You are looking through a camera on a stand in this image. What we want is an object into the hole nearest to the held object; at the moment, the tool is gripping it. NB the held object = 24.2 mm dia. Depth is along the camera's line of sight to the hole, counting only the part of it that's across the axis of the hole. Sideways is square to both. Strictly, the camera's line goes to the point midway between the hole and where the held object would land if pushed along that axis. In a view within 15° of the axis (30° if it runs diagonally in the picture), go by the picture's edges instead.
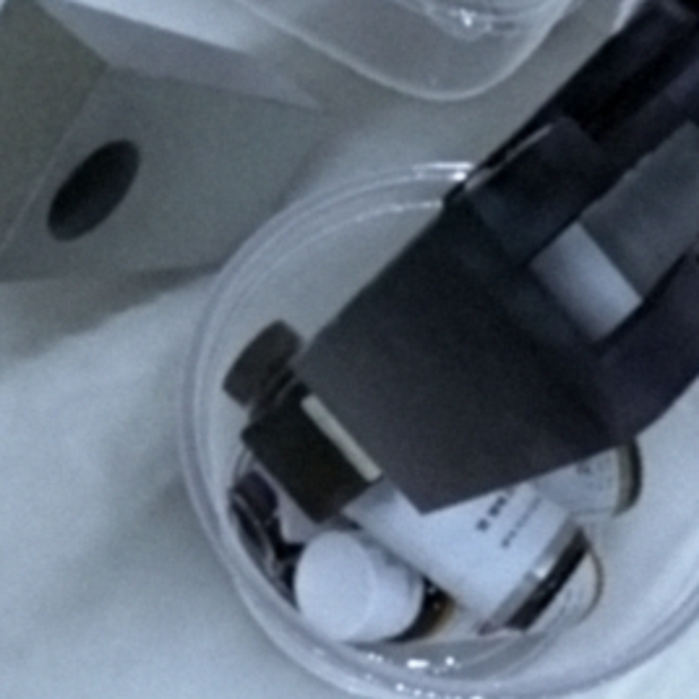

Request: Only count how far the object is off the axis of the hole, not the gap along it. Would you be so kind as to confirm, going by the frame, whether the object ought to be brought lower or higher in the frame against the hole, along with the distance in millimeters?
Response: Higher, 4 mm

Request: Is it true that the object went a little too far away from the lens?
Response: Yes
